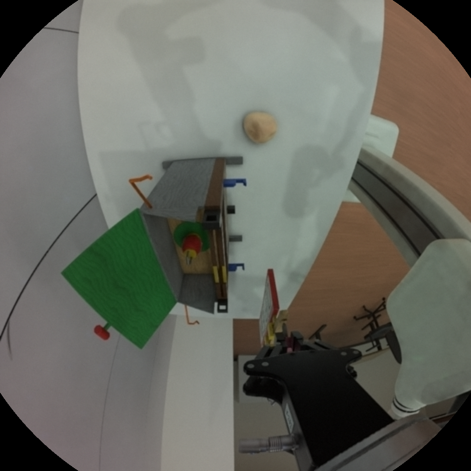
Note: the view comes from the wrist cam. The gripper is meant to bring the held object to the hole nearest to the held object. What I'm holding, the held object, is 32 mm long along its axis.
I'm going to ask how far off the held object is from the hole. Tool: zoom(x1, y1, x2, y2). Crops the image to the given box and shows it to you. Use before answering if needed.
zoom(250, 290, 350, 390)
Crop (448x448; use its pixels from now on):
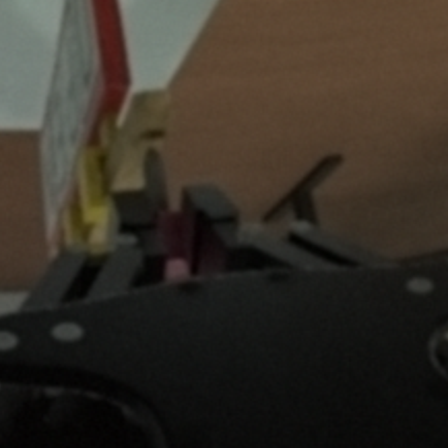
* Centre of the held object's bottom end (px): [151, 147]
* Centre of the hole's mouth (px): [150, 134]
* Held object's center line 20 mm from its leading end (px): [160, 223]
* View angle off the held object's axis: 67 deg
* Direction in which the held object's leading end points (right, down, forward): [0.02, -0.65, 0.76]
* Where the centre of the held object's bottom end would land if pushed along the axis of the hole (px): [149, 138]
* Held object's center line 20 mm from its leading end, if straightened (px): [162, 223]
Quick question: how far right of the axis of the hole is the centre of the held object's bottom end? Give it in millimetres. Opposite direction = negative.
-0.4
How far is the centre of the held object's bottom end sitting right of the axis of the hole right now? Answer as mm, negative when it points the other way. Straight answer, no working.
-0.4
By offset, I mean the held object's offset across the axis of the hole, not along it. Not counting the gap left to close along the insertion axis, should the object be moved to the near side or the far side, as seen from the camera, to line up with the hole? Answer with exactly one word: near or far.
near
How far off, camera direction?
2.3 mm too far from the camera.
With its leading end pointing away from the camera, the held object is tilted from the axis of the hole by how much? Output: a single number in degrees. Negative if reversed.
1
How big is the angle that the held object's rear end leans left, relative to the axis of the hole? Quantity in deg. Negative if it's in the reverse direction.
1
